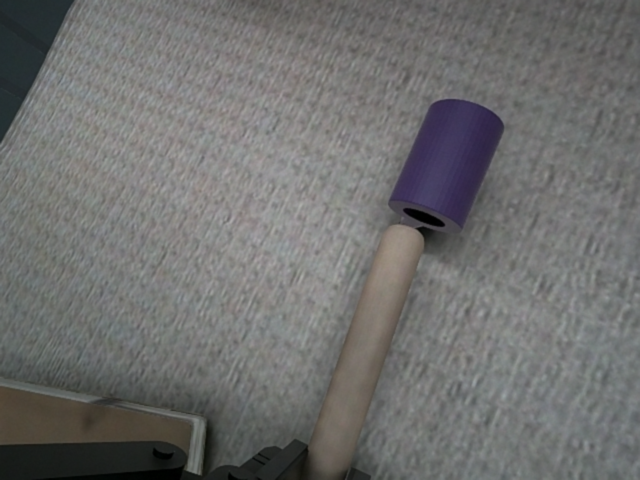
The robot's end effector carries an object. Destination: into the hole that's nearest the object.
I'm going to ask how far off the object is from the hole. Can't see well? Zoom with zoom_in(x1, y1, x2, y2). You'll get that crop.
zoom_in(290, 160, 490, 360)
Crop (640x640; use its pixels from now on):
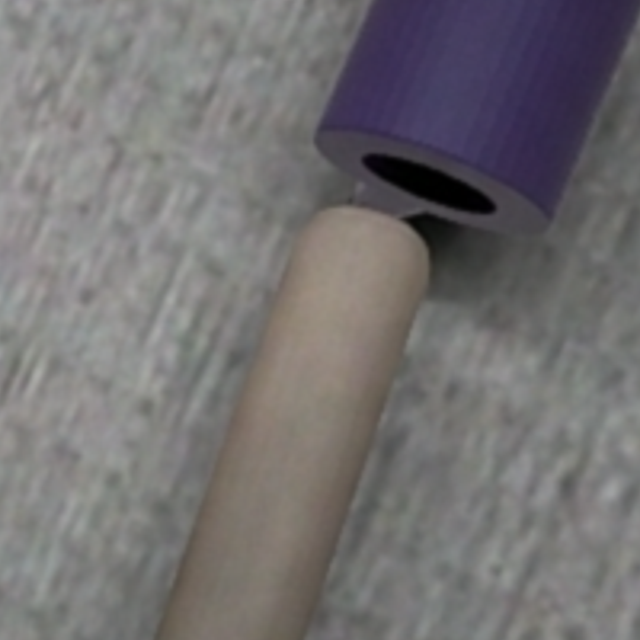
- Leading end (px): (375, 219)
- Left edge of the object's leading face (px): (320, 202)
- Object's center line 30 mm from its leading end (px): (290, 478)
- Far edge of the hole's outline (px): (420, 198)
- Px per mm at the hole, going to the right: 8.8
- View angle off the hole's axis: 76.7°
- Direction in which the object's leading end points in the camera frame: [0.33, -0.94, 0.12]
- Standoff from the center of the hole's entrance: 7.7 mm
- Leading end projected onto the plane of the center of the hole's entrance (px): (402, 156)
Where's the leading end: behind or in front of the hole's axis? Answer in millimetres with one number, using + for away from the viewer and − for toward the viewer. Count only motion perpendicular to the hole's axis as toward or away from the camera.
-8.1
